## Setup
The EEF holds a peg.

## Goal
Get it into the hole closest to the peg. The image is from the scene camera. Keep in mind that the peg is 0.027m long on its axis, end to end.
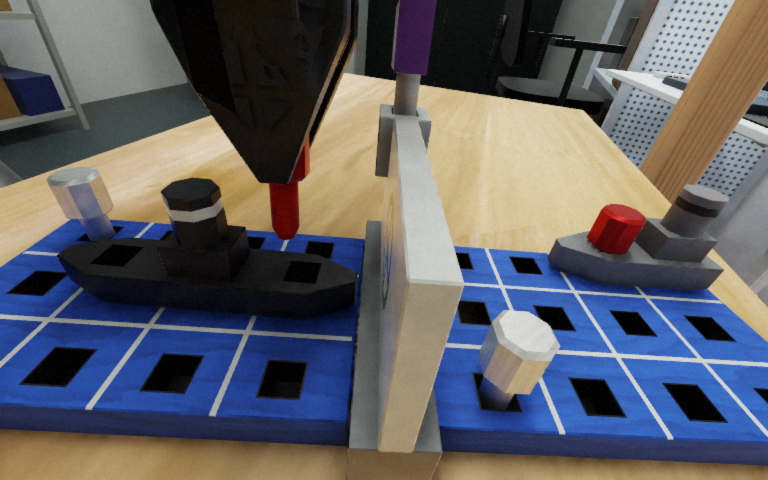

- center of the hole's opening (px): (302, 271)
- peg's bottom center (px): (286, 236)
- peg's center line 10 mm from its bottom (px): (284, 198)
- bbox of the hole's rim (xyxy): [282, 260, 321, 284]
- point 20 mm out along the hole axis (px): (298, 198)
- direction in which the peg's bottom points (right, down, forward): [-0.08, 0.89, 0.45]

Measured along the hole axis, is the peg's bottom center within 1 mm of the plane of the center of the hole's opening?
no
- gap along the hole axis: 5.6 mm
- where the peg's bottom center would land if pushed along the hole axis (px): (288, 254)
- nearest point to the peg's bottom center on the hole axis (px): (301, 253)

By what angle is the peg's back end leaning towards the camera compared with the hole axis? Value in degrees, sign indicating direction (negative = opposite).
-8

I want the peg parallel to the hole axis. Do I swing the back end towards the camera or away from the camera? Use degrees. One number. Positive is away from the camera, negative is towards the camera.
-8

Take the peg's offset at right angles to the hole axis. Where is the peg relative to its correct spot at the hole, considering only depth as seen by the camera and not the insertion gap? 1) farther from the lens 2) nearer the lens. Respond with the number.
1

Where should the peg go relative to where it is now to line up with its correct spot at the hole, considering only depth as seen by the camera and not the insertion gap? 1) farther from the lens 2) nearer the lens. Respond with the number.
2

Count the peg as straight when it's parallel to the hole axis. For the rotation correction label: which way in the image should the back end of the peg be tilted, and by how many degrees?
Left, 2°

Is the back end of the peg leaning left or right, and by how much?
Right, 2°
